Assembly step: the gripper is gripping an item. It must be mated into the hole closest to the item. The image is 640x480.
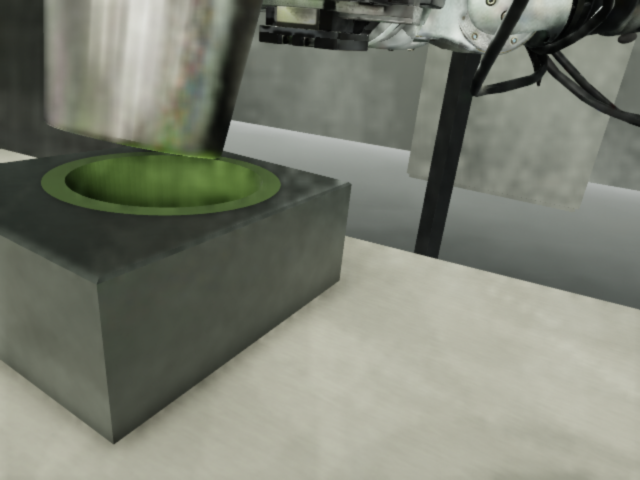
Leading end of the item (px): (138, 141)

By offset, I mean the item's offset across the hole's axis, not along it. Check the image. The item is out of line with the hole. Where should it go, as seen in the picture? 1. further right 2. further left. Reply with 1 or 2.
1
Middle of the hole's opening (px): (169, 176)
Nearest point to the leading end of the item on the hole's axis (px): (168, 149)
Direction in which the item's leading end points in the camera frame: [-0.22, 0.96, 0.19]

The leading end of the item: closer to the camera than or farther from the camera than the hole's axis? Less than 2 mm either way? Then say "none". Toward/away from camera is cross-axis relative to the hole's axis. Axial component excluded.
Farther

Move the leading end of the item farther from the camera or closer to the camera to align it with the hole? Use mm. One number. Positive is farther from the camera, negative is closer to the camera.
-9
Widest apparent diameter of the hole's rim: 198 px
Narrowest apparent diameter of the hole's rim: 52 px
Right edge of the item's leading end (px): (220, 157)
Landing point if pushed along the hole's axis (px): (140, 168)

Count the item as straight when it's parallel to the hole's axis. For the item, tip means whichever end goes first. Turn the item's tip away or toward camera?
away

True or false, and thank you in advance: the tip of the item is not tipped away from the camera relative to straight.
True
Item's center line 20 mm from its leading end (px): (149, 65)
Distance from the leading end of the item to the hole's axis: 12 mm
